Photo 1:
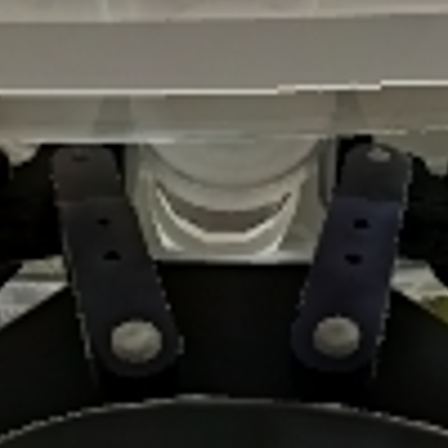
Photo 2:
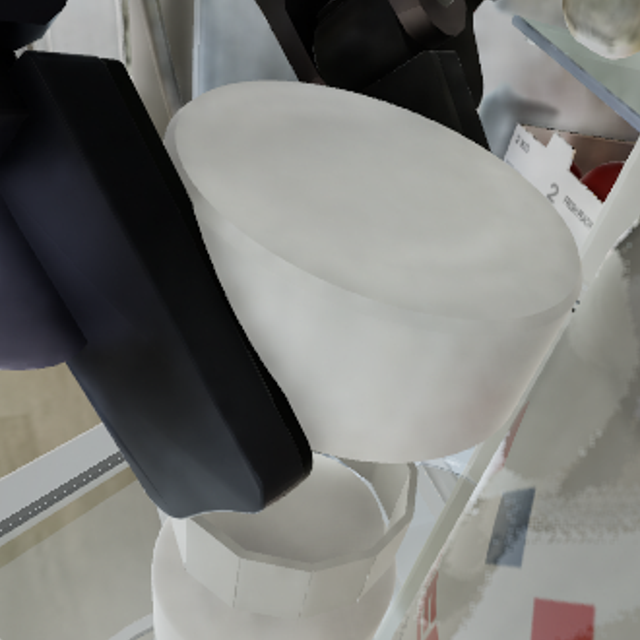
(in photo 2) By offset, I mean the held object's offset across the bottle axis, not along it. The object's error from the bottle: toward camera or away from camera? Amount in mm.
Toward camera, 1.5 mm.
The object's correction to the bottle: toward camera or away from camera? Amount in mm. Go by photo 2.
Away from camera, 1.5 mm.
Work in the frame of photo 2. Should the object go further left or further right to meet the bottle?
left
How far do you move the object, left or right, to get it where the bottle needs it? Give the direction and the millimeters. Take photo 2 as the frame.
2.2 mm left
